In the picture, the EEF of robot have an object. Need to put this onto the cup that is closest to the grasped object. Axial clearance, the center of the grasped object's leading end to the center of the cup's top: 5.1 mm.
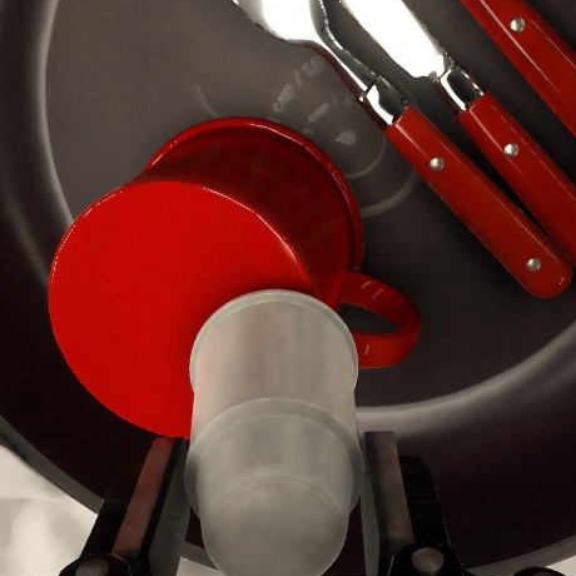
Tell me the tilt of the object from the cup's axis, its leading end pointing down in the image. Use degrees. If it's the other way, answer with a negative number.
0
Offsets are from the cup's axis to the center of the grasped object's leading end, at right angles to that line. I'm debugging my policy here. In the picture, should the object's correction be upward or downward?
Upward
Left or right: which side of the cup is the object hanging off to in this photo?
right
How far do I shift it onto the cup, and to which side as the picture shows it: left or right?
28.5 mm to the left
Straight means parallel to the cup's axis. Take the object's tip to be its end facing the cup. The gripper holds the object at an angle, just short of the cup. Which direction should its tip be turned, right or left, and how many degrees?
Right, 12 degrees
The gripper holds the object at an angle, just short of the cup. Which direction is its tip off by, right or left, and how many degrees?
Left, 12 degrees
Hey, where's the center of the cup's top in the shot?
(180, 317)
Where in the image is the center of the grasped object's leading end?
(274, 366)
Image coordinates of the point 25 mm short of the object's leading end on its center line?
(274, 413)
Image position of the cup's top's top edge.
(171, 179)
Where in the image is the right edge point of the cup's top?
(320, 325)
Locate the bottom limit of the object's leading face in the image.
(276, 438)
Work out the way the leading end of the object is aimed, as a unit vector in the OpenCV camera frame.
[-0.08, -0.29, 0.95]
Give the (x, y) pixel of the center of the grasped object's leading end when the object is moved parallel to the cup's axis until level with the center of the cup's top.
(278, 357)
